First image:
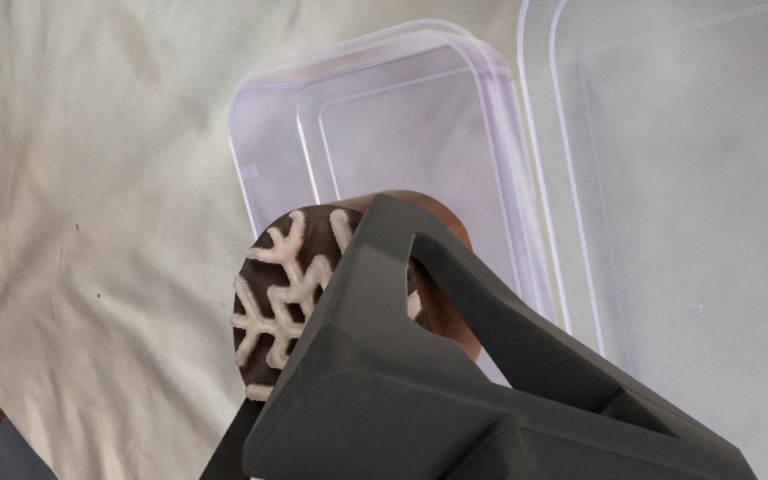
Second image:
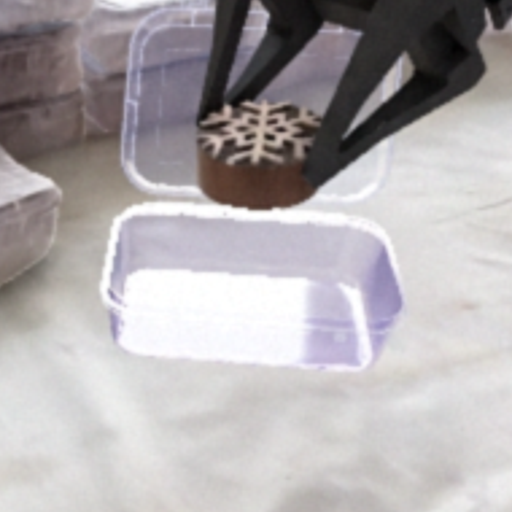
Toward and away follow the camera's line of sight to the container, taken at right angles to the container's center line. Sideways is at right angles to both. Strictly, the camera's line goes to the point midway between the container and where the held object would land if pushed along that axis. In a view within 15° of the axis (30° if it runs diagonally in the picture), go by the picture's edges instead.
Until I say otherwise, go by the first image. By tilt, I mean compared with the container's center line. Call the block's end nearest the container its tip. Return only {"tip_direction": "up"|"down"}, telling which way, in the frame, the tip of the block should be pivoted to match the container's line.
{"tip_direction": "up"}
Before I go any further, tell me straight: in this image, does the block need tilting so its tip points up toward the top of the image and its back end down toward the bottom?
Yes
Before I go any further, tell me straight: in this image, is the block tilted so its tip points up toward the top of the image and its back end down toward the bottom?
No
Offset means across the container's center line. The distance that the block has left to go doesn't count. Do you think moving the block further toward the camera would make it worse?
Yes
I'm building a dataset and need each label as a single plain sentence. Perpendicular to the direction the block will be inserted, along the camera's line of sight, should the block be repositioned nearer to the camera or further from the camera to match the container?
It should be repositioned further from the camera.
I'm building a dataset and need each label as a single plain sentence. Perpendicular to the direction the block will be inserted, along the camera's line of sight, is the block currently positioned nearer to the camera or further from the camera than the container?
It is positioned nearer to the camera.
